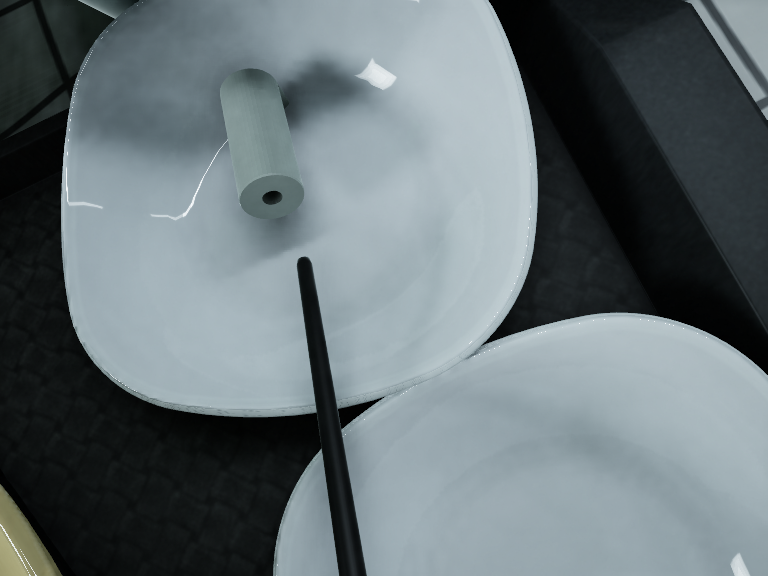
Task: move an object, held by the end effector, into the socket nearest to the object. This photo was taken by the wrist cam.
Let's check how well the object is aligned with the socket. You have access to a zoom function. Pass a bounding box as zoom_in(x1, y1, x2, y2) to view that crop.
zoom_in(200, 170, 410, 380)
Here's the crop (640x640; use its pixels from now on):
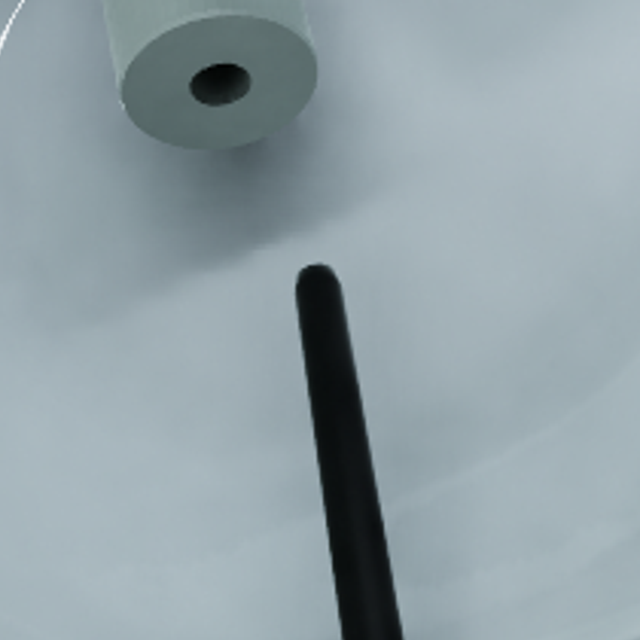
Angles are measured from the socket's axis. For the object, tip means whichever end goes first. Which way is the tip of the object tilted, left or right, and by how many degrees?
Right, 3.5 degrees
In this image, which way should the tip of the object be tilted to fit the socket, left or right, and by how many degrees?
Left, 3.5 degrees
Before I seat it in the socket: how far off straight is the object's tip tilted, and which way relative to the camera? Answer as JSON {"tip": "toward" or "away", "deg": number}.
{"tip": "toward", "deg": 3.0}
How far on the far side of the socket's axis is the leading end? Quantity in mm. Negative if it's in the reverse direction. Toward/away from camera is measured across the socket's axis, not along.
0
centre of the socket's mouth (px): (220, 84)
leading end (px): (315, 269)
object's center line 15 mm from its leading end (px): (341, 435)
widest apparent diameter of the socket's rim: 63 px
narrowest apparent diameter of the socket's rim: 42 px
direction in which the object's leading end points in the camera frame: [-0.19, -0.85, 0.50]
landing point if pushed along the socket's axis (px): (269, 74)
